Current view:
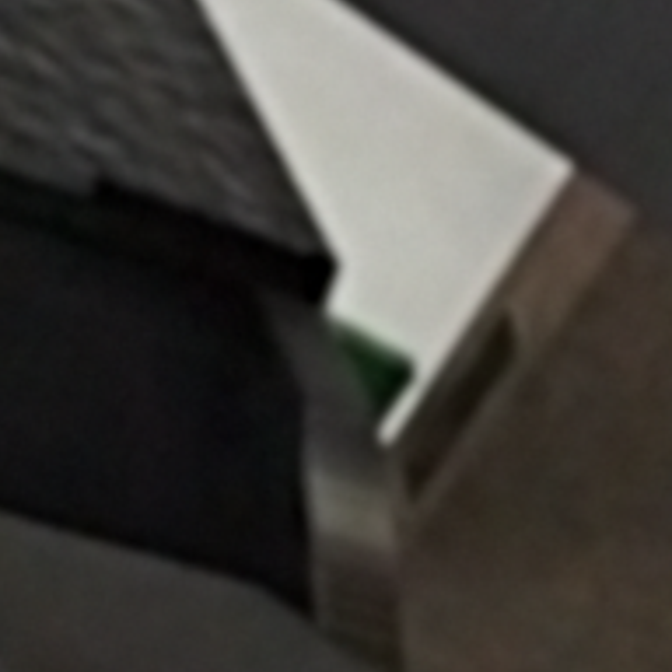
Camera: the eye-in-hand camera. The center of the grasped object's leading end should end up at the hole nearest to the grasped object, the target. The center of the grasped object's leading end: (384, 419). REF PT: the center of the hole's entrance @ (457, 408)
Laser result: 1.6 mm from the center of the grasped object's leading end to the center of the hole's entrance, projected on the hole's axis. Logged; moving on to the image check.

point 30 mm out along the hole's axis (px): (70, 201)
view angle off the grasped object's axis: 74°
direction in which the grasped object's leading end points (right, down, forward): [0.89, 0.45, 0.09]
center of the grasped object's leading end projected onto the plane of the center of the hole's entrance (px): (403, 430)
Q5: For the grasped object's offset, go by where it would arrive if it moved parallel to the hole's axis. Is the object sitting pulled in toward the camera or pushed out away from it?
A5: Pushed out away from the camera, 9.4 mm.
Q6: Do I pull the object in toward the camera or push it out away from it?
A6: Pull it in toward the camera, 9.4 mm.
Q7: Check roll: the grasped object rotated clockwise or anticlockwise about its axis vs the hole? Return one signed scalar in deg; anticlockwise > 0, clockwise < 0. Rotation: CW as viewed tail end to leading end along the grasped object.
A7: -5
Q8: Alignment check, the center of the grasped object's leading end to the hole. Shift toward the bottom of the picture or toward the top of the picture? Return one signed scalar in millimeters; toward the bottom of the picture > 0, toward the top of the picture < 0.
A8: -3.1
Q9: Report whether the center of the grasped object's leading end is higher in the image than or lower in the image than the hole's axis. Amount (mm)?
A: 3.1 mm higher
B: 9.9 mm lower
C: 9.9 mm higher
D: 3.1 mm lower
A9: D
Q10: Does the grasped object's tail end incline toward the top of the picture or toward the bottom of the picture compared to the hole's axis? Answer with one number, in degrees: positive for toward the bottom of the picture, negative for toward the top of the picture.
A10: 1
